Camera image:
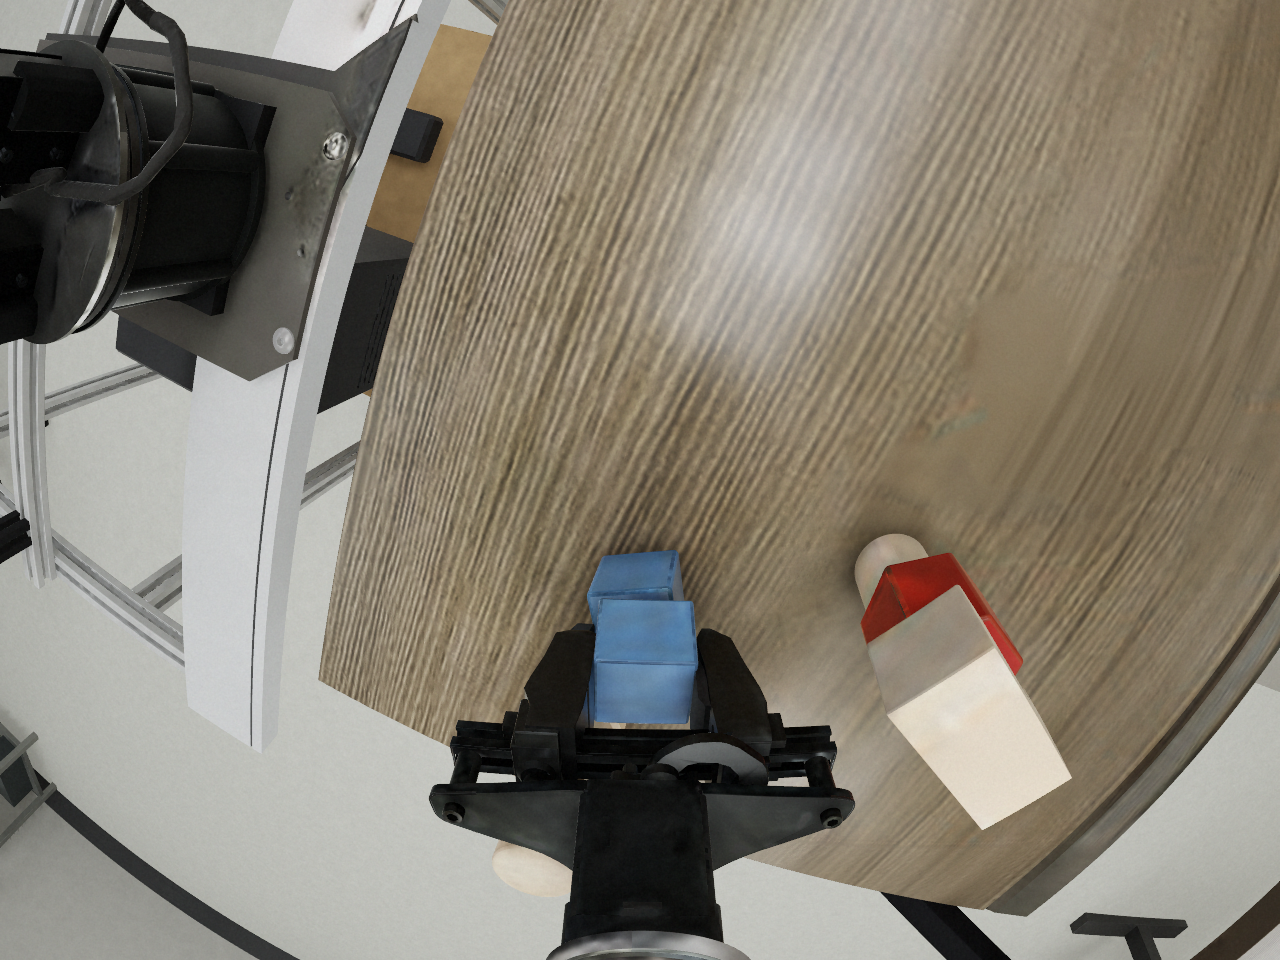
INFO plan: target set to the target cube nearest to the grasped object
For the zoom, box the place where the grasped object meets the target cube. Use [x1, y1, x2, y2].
[510, 520, 730, 740]
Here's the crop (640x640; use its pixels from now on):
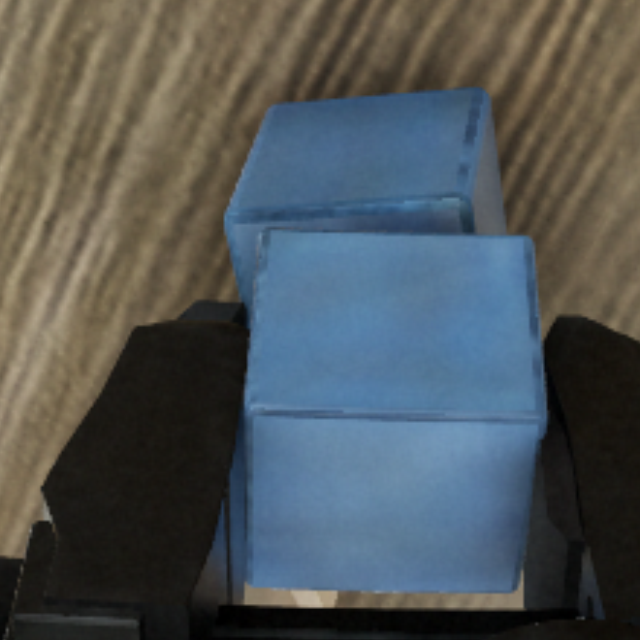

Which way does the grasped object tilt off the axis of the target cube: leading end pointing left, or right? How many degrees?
8.9 degrees left

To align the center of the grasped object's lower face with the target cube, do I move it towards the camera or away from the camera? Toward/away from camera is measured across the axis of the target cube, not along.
away

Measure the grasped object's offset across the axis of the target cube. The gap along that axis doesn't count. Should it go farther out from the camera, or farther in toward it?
Farther out from the camera, 4.9 mm.

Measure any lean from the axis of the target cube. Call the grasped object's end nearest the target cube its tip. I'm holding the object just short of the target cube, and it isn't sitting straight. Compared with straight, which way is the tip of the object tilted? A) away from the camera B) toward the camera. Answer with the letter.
B

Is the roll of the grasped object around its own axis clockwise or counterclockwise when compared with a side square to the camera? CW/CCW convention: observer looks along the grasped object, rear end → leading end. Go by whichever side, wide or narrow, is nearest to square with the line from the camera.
clockwise

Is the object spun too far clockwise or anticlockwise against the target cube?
clockwise

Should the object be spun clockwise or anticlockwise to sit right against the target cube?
anticlockwise

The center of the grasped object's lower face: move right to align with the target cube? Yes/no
no

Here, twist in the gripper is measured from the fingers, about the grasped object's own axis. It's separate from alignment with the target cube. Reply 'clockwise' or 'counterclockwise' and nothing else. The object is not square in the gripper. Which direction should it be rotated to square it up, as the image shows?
counterclockwise

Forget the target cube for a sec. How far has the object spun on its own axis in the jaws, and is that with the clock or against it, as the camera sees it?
1.7 degrees with the clock
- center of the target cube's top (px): [362, 319]
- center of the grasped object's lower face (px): [390, 325]
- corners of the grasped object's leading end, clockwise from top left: [258, 221], [534, 232], [509, 418], [257, 408]
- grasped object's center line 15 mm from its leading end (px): [389, 425]
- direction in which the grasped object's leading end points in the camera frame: [0.01, -0.53, 0.85]
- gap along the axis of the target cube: 7.1 mm
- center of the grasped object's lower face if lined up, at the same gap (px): [354, 353]
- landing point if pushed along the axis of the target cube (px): [397, 291]
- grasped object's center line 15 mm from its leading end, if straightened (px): [372, 403]
